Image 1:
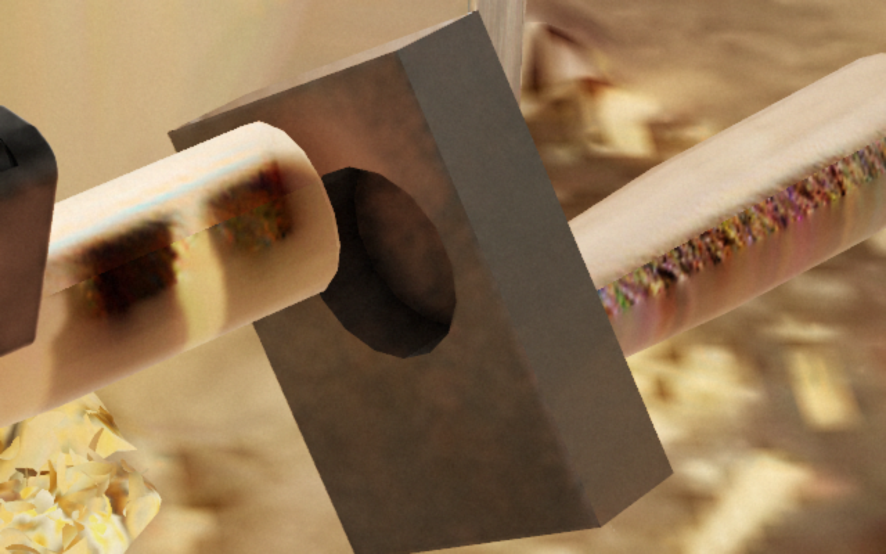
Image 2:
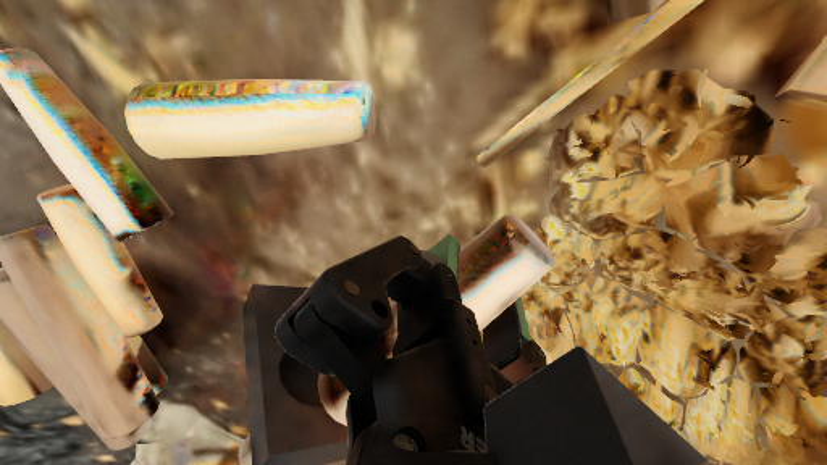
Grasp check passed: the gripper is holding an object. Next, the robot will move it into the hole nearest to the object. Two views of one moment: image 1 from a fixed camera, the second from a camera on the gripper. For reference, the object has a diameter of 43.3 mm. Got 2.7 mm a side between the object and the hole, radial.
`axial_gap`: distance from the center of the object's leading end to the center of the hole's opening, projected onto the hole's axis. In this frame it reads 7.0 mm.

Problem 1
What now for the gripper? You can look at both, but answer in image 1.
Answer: Tilt the object's back end 5° down in the image and 12° toward the camera, pivoting on its leading end. Move the object 22 mm down in the image and 10 mm toward the camera. Then slide it straight in.
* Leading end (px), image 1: (288, 205)
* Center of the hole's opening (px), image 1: (376, 263)
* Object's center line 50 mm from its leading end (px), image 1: (110, 282)
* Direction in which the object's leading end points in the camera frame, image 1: [0.79, -0.37, 0.49]
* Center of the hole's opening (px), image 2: (316, 370)
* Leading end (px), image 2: (346, 392)
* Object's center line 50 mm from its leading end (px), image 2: (397, 349)
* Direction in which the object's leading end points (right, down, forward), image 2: [-0.66, 0.66, 0.35]
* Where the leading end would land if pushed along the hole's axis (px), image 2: (341, 398)
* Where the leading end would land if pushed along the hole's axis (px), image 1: (308, 195)
